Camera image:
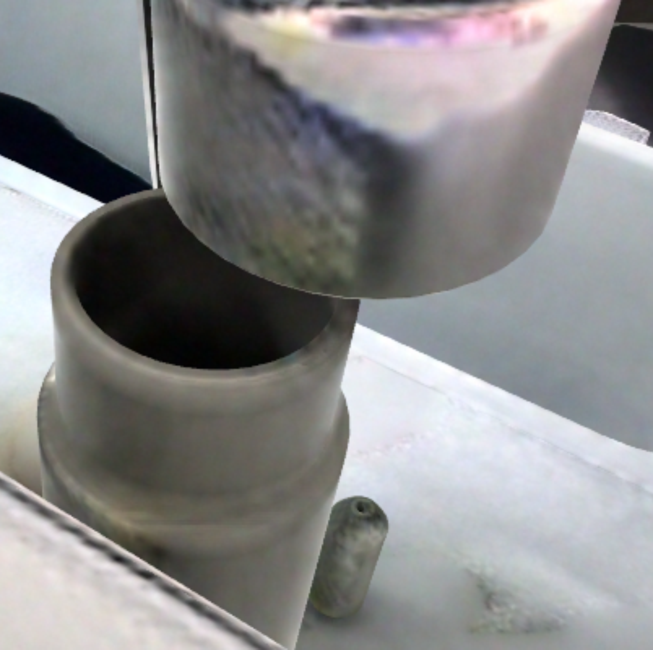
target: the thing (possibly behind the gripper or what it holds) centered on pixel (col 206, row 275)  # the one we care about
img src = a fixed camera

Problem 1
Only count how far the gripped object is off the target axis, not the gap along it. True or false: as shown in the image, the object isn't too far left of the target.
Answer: True
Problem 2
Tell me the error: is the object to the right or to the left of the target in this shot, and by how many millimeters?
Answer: To the right, 22 millimeters
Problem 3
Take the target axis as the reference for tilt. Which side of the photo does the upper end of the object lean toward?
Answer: The left.
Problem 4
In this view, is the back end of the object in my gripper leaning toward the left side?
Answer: Yes
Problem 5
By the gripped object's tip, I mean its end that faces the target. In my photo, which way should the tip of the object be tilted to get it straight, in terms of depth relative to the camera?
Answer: Toward the camera
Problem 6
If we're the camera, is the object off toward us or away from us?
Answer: away from us
